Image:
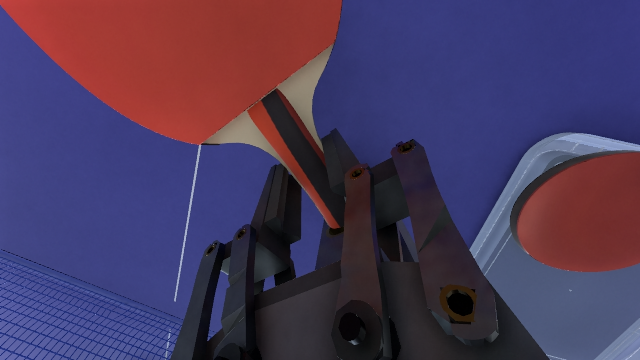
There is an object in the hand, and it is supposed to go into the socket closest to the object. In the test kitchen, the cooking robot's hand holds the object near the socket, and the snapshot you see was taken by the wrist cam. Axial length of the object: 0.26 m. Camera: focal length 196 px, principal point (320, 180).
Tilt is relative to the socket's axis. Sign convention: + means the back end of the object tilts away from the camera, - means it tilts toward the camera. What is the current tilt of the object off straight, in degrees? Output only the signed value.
-13

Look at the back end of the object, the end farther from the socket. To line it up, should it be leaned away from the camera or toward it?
Away

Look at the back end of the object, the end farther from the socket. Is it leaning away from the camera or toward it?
Toward it

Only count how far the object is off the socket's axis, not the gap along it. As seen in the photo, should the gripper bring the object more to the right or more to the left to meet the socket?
It should bring it more to the left.

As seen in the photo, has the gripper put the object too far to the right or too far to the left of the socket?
It has put it too far to the right.

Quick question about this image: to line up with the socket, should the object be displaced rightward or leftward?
It should be displaced leftward.
